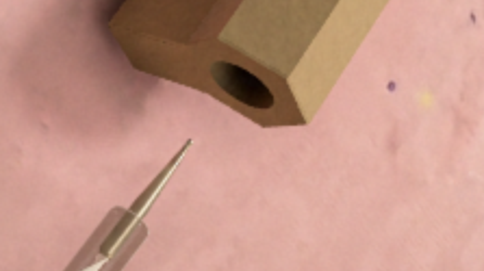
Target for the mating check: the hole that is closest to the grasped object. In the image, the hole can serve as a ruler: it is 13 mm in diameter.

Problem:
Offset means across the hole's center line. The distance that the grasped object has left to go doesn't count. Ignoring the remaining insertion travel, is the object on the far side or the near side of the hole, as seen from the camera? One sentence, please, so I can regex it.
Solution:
It is on the near side.

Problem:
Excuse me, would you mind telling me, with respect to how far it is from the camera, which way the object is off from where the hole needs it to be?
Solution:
Too near the camera

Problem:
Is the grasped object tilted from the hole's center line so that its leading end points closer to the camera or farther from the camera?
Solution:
Closer

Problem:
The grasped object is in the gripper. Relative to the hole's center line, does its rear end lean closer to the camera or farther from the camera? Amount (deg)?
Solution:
5.0 degrees farther
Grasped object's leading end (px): (191, 140)
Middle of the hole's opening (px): (241, 85)
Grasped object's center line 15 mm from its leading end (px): (138, 209)
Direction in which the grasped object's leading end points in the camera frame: [0.61, -0.77, 0.19]
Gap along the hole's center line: 15 mm
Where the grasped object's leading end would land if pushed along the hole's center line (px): (238, 72)
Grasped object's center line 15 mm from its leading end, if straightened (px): (143, 210)
